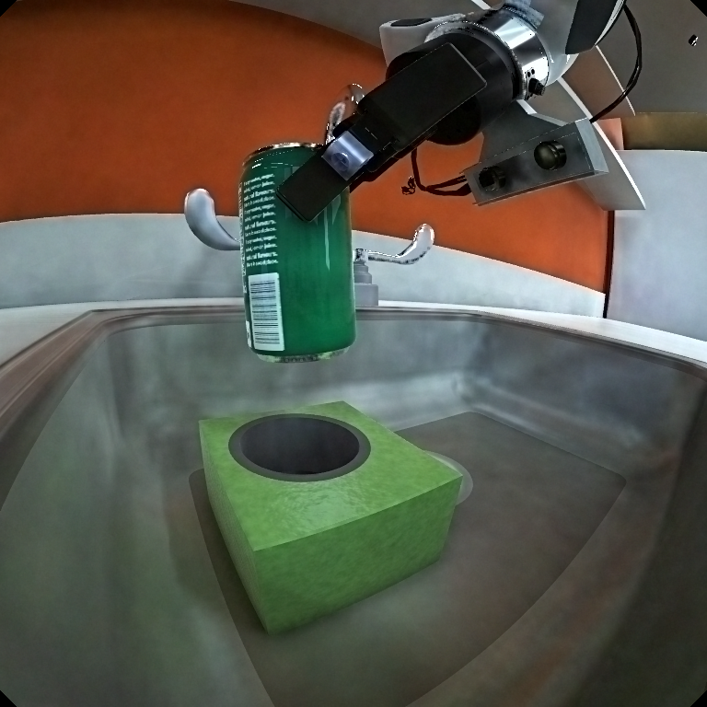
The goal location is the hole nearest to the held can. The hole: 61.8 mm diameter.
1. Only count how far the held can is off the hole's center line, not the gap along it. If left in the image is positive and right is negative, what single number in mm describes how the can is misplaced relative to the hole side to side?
-1 mm
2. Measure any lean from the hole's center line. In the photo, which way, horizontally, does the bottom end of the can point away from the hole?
Right
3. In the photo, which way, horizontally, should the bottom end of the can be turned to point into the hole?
Left
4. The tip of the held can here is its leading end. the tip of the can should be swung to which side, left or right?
left
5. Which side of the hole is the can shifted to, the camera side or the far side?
The far side, 20 mm.
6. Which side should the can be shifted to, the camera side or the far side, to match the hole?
The camera side, 20 mm.
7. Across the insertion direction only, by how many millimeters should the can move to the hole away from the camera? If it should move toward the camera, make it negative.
-20 mm
